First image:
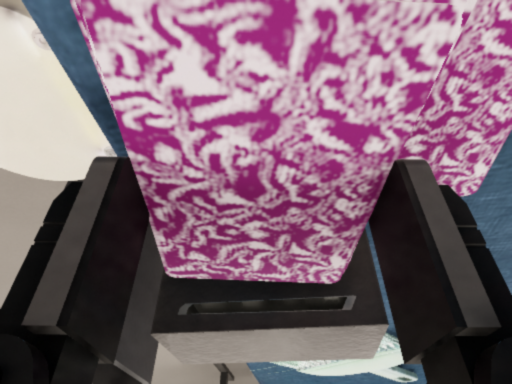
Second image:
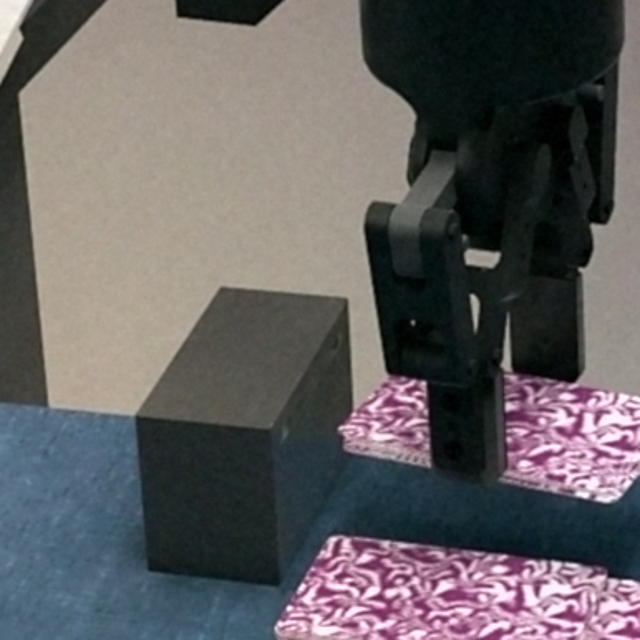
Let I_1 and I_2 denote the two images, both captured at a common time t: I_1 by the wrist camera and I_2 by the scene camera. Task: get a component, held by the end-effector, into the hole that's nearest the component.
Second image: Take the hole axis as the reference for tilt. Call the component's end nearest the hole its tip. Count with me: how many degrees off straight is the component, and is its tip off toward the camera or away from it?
6.5 degrees, away from the camera.

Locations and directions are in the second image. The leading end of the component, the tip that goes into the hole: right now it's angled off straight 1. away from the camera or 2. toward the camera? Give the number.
1

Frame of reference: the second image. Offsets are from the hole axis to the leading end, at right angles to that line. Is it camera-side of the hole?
No.

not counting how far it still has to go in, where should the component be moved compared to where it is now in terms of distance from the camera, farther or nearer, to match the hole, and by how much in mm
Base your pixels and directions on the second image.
nearer, 1.7 mm

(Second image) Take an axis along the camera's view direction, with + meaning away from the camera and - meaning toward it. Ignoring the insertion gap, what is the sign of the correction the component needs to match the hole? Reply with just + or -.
-

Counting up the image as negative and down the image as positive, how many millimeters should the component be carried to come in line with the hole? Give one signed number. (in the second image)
-2.0 mm

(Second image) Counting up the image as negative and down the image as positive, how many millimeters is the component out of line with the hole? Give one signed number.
+2.0 mm

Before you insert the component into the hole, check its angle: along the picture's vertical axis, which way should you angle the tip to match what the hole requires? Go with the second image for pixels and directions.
Down
